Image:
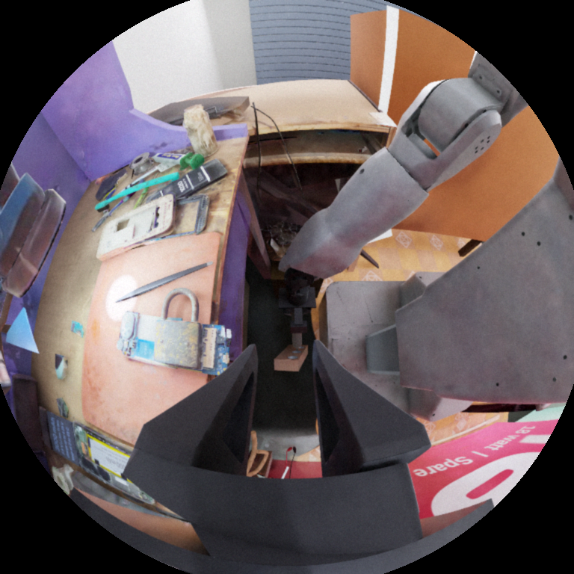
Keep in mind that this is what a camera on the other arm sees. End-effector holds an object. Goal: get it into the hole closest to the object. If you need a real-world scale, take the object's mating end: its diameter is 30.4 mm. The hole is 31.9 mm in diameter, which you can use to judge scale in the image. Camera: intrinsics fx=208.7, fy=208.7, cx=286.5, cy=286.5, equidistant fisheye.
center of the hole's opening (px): (296, 351)
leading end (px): (297, 350)
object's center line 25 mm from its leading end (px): (297, 344)
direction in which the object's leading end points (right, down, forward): [0.04, 0.96, 0.27]
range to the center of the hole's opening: 74.2 cm
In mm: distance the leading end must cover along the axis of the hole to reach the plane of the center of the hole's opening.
Can't tell exactly from this far: probably 0 to 53 mm. A closer look would settle it.
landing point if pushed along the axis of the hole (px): (297, 352)
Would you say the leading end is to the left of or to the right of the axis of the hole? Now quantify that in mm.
Unclear from this view: probably between 11 mm left and 4 mm right. A closer look or another angle would help.
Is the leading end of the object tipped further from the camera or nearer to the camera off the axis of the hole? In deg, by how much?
Unclear from this view: probably between 11° further and 40° further. A closer look or another angle would help.
